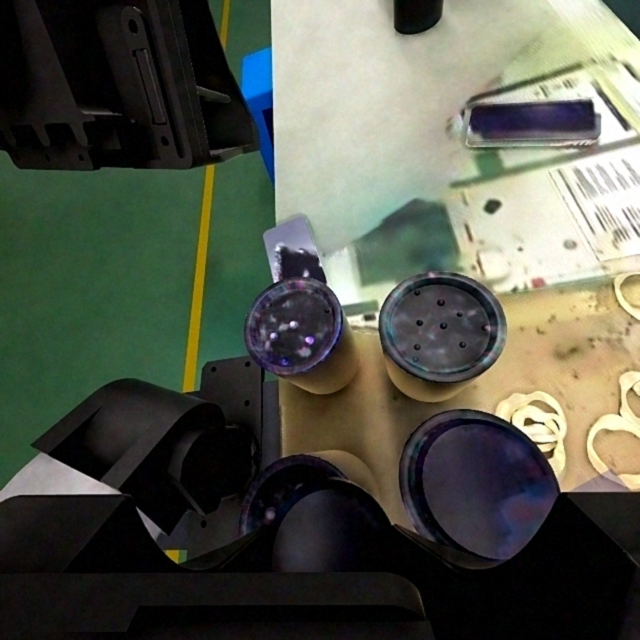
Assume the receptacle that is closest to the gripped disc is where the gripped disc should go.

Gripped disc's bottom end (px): (331, 545)
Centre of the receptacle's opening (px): (299, 530)
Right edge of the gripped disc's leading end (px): (392, 545)
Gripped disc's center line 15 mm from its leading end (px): (332, 556)
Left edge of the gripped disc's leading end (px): (270, 544)
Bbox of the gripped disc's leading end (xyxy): [270, 476, 392, 626]
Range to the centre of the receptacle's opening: 19.0 cm
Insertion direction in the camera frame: [0.25, 0.37, 0.90]
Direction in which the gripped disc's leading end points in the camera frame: [0.00, 0.40, 0.92]
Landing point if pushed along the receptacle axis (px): (334, 539)
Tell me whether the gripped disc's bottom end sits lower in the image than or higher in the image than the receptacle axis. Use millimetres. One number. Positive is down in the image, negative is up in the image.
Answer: 2.9
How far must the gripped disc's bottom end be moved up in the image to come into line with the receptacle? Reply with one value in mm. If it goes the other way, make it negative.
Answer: 2.9
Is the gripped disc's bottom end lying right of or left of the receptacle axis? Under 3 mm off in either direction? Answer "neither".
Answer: Right
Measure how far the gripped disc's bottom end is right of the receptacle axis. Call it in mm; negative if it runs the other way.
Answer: 19.1
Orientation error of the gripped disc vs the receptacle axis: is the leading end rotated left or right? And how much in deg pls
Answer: Left, 14°
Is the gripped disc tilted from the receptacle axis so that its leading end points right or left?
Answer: Left
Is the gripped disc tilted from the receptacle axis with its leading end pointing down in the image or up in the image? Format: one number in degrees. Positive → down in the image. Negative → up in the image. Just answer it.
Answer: 1
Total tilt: 14°
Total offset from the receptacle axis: 19.3 mm
